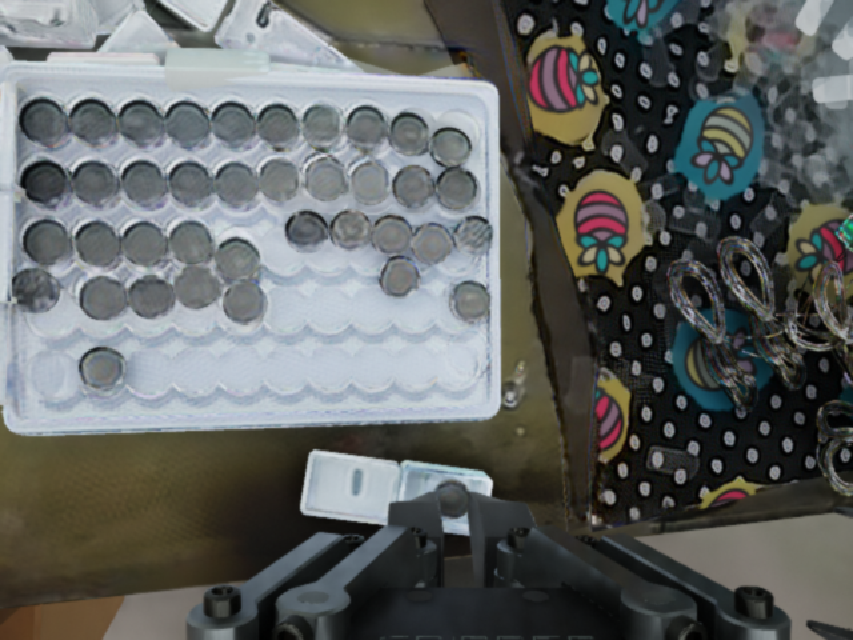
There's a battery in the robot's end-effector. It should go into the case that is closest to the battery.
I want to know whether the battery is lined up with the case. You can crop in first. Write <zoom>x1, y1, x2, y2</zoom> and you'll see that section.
<zoom>390, 400, 570, 580</zoom>
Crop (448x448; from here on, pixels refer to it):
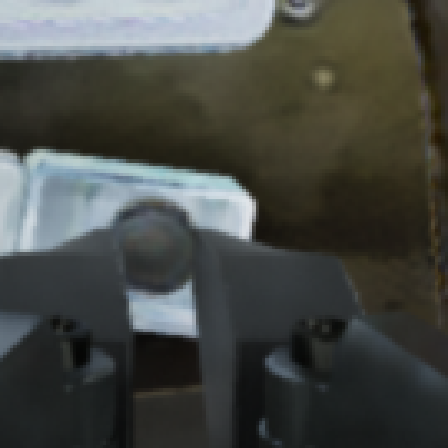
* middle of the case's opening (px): [134, 252]
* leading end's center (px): [151, 241]
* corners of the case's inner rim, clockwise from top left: [43, 174], [245, 202], [223, 330], [20, 304]
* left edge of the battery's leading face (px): [102, 241]
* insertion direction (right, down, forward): [-0.16, -0.02, 0.99]
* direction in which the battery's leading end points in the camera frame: [-0.02, -0.09, 1.00]
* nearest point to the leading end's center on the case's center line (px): [138, 259]
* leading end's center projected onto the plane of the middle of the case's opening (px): [146, 235]

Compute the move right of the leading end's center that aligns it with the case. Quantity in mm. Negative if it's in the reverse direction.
-2

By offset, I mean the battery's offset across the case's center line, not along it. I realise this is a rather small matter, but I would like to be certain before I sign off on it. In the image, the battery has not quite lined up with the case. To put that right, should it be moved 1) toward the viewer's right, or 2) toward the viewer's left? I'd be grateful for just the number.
2

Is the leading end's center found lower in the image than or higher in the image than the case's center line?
higher

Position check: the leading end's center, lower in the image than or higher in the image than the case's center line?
higher
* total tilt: 9°
